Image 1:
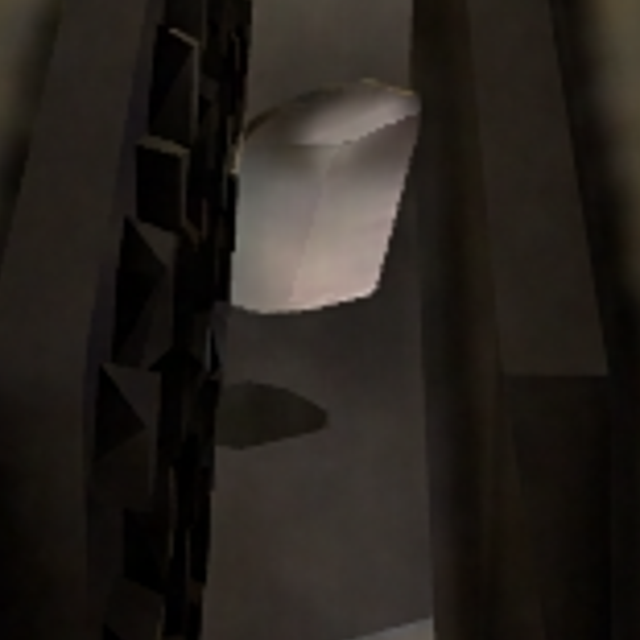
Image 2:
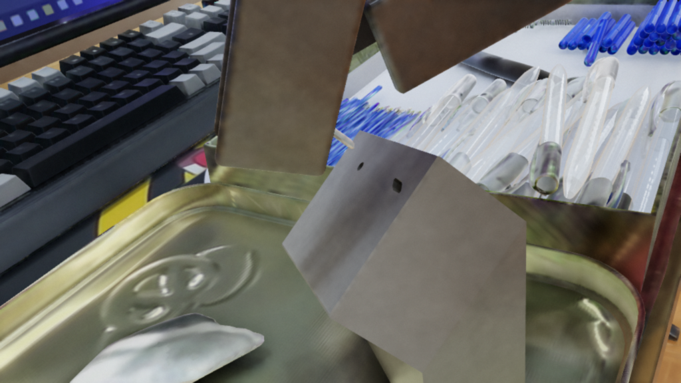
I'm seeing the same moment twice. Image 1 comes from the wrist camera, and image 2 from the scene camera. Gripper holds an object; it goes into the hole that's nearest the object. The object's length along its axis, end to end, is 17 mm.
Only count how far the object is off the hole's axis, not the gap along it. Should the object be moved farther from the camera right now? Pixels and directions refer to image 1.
Yes
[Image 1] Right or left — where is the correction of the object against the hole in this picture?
Left
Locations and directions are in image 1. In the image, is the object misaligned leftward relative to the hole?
No
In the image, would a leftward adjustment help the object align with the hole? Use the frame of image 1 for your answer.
Yes
